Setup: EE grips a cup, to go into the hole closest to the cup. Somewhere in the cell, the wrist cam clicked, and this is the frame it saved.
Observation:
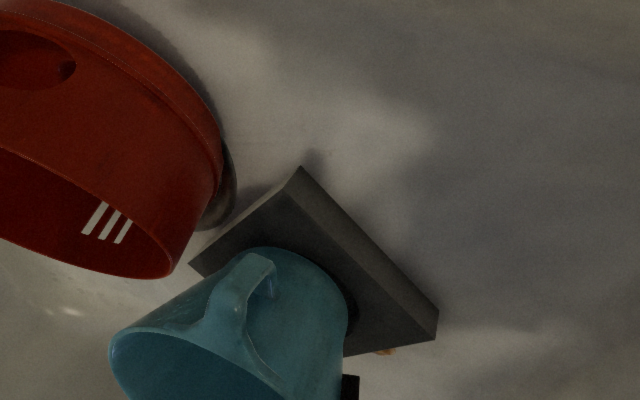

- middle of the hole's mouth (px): (294, 297)
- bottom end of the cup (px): (287, 296)
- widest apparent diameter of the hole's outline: 137 px
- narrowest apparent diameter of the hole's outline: 74 px
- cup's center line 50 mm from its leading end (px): (236, 383)
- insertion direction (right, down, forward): [0.36, -0.58, 0.73]
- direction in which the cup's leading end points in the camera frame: [0.35, -0.50, 0.79]
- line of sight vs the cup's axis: 53 degrees
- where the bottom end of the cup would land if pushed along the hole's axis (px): (290, 289)

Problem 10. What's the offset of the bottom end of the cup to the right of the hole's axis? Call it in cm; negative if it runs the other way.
-0.38

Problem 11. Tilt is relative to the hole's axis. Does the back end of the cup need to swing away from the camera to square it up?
Yes

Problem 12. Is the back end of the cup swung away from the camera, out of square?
No

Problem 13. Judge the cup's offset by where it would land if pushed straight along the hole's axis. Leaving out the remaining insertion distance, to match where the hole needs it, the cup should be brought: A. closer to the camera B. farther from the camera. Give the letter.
B

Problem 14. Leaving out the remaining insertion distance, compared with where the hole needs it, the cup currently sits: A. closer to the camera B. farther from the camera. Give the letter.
A
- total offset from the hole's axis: 0.63 cm
